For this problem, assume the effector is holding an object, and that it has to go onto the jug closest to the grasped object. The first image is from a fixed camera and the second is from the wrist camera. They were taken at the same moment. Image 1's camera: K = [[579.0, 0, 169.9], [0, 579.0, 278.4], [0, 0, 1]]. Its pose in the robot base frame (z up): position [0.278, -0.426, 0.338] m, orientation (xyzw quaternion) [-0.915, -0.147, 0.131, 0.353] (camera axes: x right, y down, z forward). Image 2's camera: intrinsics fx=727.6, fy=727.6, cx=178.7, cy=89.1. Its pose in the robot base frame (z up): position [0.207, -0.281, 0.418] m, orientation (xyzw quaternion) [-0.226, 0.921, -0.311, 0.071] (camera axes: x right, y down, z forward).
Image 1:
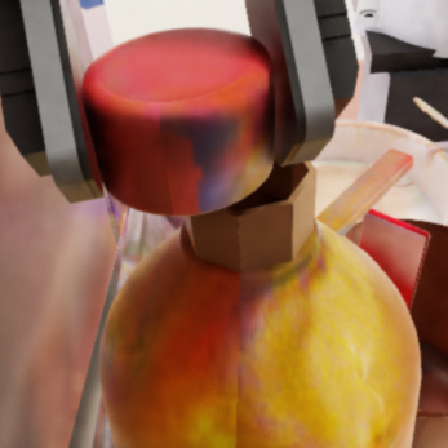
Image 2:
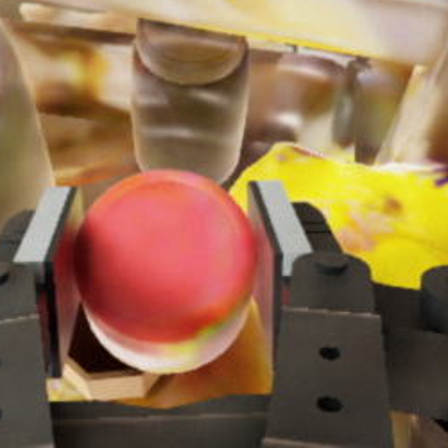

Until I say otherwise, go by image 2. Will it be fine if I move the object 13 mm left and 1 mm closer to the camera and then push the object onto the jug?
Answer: Yes. It's already straight, so go ahead.
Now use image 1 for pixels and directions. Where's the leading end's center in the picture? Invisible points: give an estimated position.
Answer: (187, 164)
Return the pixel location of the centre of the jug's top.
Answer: (244, 170)
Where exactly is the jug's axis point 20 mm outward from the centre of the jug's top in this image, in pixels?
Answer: (239, 85)
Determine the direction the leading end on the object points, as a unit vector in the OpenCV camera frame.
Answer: [0.13, 0.69, 0.71]
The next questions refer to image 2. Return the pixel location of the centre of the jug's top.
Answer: (110, 311)
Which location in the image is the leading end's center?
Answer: (167, 288)
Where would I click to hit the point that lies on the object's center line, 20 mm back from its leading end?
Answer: (166, 249)
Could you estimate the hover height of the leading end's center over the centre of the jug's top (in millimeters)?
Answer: 6 mm
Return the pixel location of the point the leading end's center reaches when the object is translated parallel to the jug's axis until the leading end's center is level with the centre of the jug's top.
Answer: (167, 299)
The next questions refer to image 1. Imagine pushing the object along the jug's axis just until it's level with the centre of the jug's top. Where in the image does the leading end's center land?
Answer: (190, 188)
